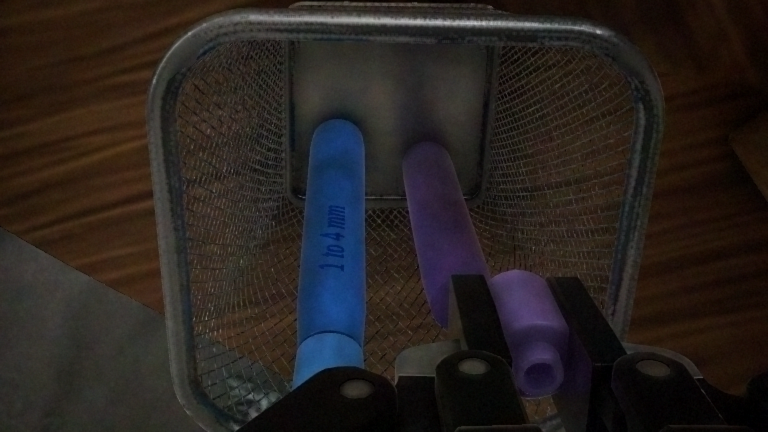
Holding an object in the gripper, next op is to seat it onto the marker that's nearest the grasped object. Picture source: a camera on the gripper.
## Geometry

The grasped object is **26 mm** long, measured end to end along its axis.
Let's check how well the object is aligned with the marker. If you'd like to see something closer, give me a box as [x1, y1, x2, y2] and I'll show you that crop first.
[340, 90, 640, 390]
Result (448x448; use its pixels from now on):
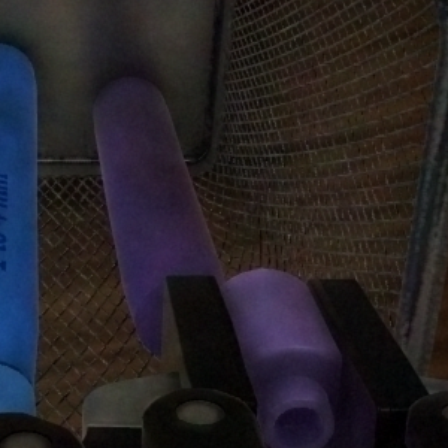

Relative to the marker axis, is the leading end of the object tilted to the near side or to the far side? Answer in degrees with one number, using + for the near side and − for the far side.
+1

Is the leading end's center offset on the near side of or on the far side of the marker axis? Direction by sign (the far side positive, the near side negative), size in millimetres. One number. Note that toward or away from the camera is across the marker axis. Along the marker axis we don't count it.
-9.2

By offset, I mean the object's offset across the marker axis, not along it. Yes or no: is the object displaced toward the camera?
Yes

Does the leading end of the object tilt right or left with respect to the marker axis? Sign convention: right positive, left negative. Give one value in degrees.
0

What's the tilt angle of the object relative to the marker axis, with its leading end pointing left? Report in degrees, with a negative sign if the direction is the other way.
0

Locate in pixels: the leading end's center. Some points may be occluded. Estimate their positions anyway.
(260, 314)

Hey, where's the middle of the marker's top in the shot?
(184, 320)

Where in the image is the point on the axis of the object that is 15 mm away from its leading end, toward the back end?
(280, 376)

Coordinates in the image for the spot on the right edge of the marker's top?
(232, 308)

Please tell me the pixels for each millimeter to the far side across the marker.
5.4

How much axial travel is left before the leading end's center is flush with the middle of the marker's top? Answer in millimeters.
18.1 mm

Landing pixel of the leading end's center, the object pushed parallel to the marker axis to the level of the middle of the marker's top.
(239, 253)

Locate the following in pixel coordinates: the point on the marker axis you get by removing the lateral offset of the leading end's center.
(198, 386)
